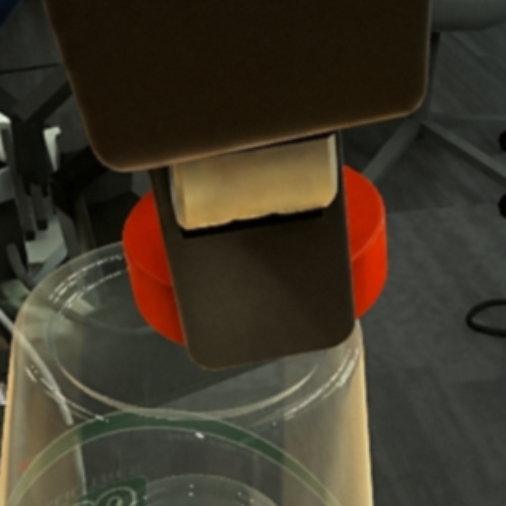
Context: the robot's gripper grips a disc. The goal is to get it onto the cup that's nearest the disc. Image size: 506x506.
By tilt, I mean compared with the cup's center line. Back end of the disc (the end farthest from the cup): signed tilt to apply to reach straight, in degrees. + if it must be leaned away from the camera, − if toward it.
3°
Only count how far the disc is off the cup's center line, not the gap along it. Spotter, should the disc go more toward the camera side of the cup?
Yes
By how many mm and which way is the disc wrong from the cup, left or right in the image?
10 mm right
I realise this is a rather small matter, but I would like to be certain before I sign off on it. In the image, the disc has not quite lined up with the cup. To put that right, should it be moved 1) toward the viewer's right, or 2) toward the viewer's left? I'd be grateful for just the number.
2
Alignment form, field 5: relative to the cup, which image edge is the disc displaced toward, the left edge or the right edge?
Right edge
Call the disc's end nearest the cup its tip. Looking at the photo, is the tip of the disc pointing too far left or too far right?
It's pointing too far right.
